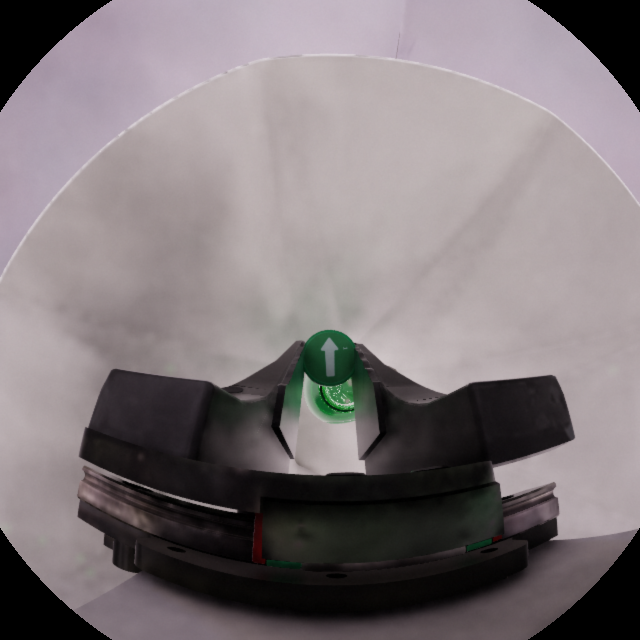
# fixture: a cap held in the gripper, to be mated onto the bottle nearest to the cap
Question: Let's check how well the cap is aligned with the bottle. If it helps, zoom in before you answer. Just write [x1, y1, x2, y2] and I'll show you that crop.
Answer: [240, 290, 410, 460]
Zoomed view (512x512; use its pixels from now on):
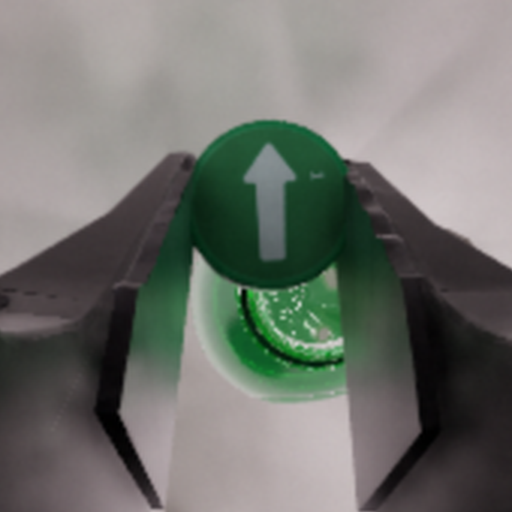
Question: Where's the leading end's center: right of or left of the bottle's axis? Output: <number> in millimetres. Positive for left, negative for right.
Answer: 9.7
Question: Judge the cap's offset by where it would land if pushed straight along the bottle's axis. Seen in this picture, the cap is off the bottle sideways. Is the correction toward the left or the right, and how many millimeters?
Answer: Toward the right, 9.7 mm
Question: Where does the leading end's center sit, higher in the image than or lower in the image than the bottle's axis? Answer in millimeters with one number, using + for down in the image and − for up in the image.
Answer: -14.5
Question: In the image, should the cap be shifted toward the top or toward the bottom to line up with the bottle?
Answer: Toward the bottom
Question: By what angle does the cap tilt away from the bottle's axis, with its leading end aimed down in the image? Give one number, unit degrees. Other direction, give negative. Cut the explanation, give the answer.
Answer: -1
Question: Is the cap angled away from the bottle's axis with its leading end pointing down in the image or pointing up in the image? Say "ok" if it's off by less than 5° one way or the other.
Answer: ok
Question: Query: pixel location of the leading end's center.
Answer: [268, 211]
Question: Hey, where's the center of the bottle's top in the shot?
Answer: [321, 289]
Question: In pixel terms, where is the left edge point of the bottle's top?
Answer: [253, 290]
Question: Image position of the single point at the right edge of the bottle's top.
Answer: [389, 287]
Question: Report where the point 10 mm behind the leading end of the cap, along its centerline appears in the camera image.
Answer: [270, 204]
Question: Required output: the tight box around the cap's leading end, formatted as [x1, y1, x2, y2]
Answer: [187, 131, 349, 292]
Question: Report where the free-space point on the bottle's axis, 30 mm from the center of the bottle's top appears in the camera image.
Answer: [337, 284]
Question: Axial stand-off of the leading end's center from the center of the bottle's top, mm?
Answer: Hard to tell when looking along the axis: about 0 to 13 mm. A side view would help.
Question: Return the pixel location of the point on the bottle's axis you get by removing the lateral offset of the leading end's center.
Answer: [322, 289]
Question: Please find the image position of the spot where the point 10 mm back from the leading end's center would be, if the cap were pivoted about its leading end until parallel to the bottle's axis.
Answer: [269, 204]
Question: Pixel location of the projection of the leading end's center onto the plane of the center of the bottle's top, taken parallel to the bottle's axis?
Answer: [268, 212]
